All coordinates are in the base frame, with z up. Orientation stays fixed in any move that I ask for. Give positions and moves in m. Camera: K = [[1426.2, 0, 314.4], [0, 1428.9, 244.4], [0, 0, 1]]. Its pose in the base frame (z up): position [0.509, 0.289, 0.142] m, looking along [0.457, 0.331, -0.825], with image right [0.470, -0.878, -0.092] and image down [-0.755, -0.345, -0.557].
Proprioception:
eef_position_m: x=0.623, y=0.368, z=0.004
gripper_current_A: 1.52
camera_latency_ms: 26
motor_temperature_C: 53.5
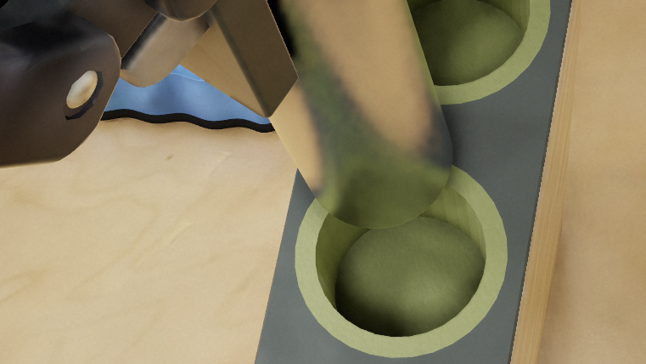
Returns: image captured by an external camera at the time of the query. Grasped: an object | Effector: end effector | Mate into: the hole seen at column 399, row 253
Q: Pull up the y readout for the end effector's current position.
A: 0.368 m

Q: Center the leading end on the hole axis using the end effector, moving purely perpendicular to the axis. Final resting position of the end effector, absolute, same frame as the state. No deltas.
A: x=0.610, y=0.358, z=0.000
